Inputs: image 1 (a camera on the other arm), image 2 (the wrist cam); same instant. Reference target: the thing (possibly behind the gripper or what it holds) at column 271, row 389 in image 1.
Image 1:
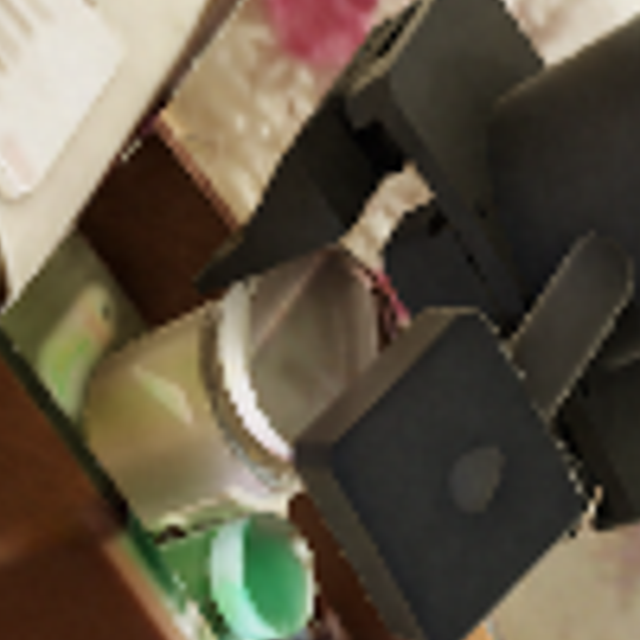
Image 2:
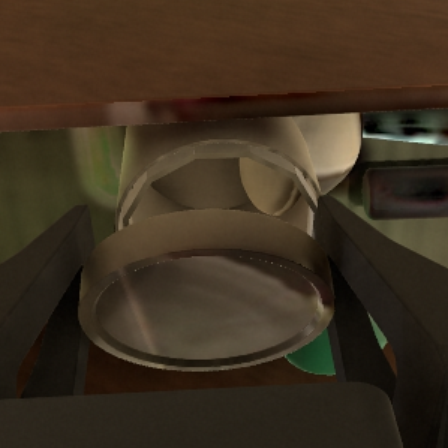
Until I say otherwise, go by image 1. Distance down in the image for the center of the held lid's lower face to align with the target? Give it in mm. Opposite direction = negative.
4.0

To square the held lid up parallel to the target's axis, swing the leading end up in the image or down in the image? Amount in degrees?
Down, 6°

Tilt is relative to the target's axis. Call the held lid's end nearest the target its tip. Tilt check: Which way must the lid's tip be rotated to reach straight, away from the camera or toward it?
The tip must be rotated 18° toward the camera.

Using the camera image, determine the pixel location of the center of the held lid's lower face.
[306, 355]

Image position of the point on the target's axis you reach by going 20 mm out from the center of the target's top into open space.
[326, 365]

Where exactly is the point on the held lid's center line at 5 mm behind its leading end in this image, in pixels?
[317, 352]

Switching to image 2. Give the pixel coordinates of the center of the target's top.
[222, 236]

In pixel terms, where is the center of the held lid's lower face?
[207, 281]

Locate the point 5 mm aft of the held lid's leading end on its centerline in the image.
[207, 302]

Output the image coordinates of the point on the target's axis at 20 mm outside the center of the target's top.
[227, 293]

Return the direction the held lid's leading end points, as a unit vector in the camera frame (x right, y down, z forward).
[-0.06, -0.80, 0.60]

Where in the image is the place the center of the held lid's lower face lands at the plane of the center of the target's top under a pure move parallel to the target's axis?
[204, 237]

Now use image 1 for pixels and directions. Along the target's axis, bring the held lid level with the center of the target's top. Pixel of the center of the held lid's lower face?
[262, 375]
